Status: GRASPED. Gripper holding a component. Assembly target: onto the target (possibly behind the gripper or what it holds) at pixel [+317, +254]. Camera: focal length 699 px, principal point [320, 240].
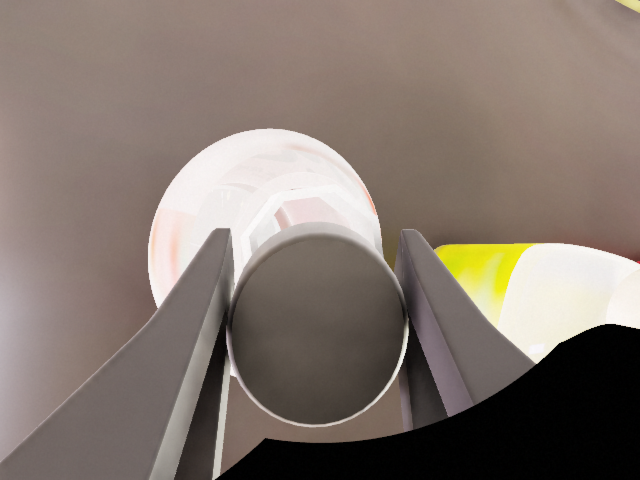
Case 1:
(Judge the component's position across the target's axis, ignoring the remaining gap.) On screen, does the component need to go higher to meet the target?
Yes
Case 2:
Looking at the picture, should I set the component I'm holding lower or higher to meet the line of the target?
higher
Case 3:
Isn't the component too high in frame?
No
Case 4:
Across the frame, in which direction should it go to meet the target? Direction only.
right
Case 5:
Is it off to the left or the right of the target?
left
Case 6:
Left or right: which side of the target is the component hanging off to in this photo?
left
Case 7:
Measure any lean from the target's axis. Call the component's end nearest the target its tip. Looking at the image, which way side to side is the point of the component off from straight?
Right
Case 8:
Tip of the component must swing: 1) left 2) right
1
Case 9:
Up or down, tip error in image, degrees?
Up 8°
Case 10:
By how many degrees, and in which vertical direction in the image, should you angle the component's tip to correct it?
8° down
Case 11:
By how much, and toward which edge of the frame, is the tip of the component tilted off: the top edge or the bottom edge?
8° toward the top edge
